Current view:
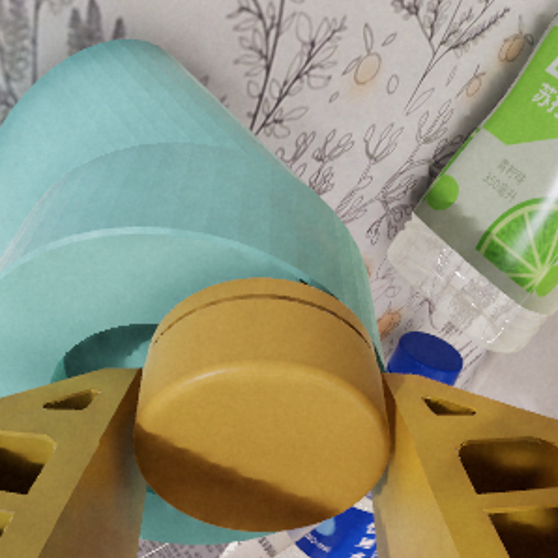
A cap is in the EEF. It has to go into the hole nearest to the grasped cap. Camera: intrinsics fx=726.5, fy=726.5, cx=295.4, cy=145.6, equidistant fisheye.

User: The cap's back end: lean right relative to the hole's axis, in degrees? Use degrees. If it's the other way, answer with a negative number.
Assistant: 1
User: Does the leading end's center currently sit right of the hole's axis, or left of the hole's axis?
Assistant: Right
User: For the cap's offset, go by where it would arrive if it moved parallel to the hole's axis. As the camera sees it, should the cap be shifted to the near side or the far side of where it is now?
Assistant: the far side
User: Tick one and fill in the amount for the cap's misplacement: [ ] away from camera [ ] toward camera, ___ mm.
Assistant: Toward camera, 15 mm
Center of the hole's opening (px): (167, 420)
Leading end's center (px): (261, 369)
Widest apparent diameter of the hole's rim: 244 px
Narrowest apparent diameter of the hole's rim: 169 px
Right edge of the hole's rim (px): (289, 433)
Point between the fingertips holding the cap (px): (263, 400)
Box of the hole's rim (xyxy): [48, 323, 290, 496]
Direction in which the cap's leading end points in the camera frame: [-0.04, -0.40, 0.92]
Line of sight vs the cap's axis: 41°
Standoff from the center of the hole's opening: 0.3 cm
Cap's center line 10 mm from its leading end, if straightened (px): (259, 423)
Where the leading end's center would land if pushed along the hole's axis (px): (262, 354)
